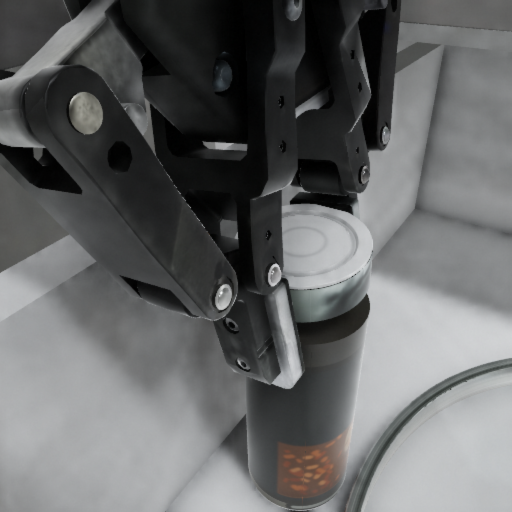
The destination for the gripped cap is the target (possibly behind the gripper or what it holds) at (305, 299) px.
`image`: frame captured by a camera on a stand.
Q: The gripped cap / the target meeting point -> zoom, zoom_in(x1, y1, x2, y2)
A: zoom_in(180, 150, 440, 410)
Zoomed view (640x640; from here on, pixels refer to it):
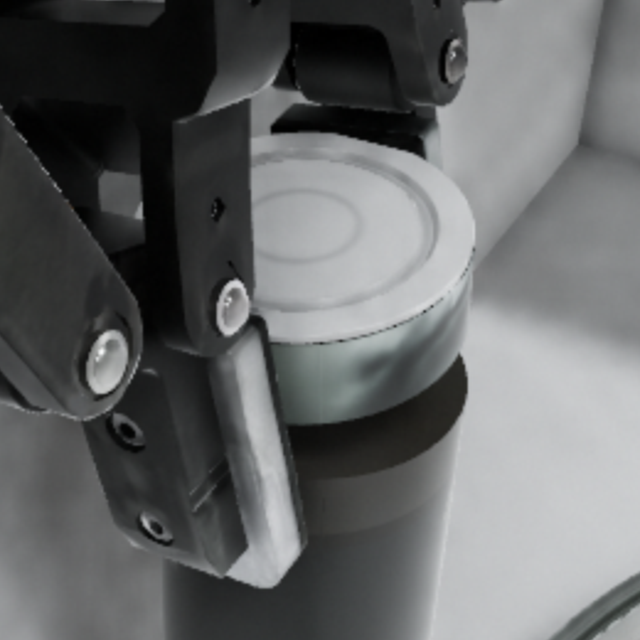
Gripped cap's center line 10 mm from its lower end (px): [300, 243]

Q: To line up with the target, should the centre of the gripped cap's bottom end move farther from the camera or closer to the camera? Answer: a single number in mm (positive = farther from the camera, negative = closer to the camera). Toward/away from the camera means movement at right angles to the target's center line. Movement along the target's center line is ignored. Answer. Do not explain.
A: 0

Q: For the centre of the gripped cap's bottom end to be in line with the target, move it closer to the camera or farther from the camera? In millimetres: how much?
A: 0 mm
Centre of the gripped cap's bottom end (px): [302, 307]
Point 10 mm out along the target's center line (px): [310, 304]
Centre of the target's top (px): [307, 367]
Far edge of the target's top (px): [311, 277]
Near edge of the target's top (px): [302, 479]

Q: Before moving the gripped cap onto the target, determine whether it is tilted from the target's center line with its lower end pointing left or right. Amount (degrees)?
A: Right, 3.4°

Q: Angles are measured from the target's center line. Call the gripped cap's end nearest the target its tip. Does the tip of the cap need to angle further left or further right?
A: Further left

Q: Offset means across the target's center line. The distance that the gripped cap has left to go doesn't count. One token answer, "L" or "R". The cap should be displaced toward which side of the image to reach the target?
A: R

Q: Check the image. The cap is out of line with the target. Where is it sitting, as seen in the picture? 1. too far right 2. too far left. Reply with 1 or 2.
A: 2
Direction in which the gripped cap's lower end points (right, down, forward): [0.08, 0.79, 0.61]

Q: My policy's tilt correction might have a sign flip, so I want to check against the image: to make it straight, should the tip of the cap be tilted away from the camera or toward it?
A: The tip should be tilted toward the camera.

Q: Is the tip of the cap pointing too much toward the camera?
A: No
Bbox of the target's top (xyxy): [151, 277, 466, 478]
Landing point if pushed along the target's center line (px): [300, 366]
